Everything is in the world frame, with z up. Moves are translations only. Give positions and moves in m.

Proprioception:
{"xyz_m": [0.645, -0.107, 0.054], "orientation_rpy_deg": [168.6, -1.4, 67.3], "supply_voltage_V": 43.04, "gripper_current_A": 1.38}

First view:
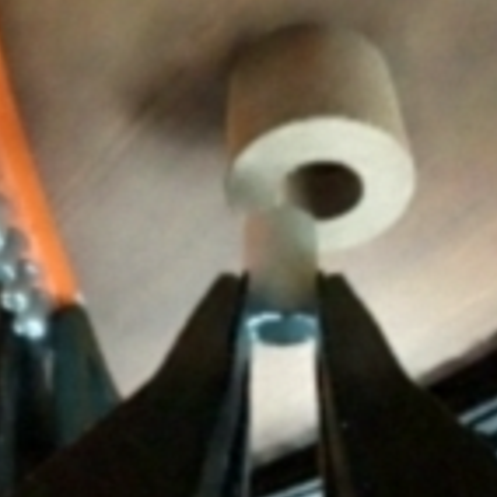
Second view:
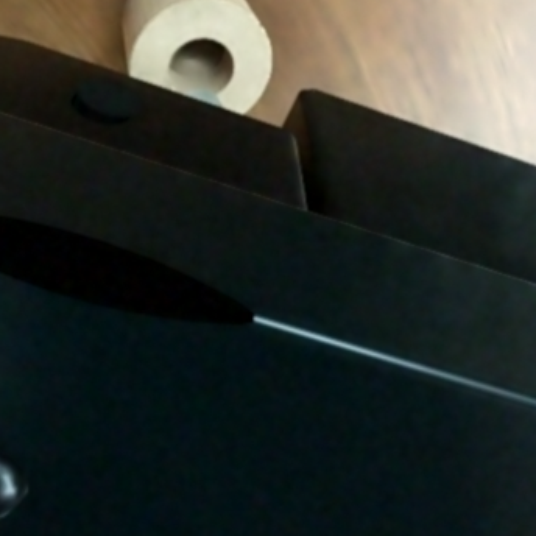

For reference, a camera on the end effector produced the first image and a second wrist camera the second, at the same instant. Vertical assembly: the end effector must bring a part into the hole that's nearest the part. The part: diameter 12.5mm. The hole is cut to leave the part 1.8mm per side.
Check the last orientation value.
[168.6, -1.4, 67.3]

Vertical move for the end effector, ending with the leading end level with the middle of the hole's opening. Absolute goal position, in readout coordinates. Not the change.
[0.645, -0.107, 0.046]
